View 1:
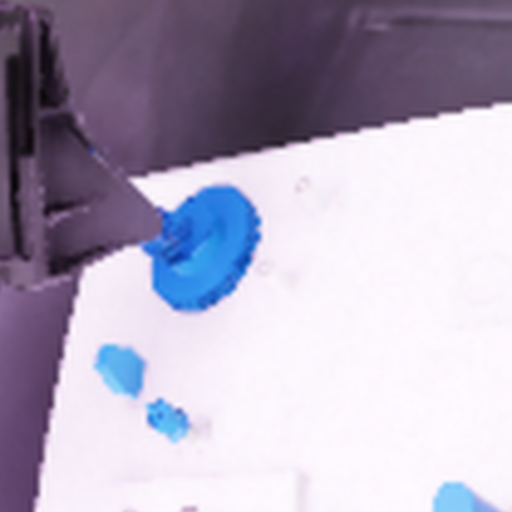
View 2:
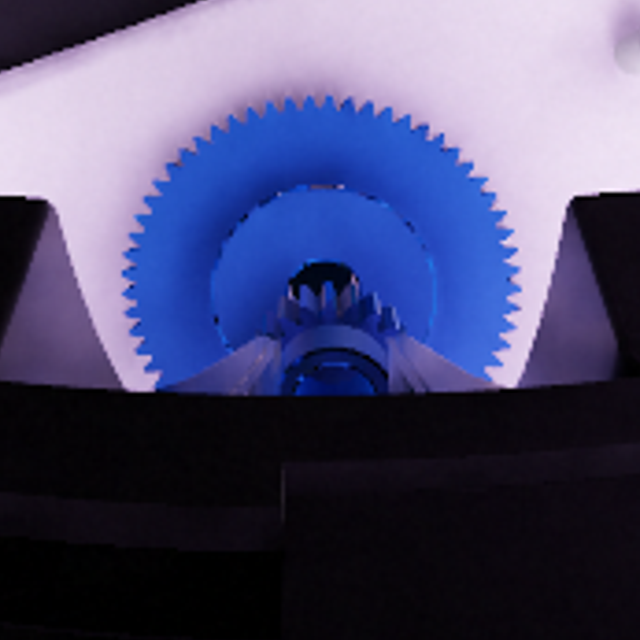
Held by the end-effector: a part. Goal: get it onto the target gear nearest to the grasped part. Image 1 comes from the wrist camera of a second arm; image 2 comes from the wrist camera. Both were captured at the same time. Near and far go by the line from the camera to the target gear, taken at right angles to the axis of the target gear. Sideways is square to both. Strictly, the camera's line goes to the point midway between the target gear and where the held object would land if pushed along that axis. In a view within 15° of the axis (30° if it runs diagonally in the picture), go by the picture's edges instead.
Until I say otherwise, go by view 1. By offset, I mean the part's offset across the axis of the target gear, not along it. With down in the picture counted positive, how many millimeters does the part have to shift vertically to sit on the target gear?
-7.6 mm
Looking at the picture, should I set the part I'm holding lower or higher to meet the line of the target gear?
higher
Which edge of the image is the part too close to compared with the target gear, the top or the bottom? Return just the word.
bottom
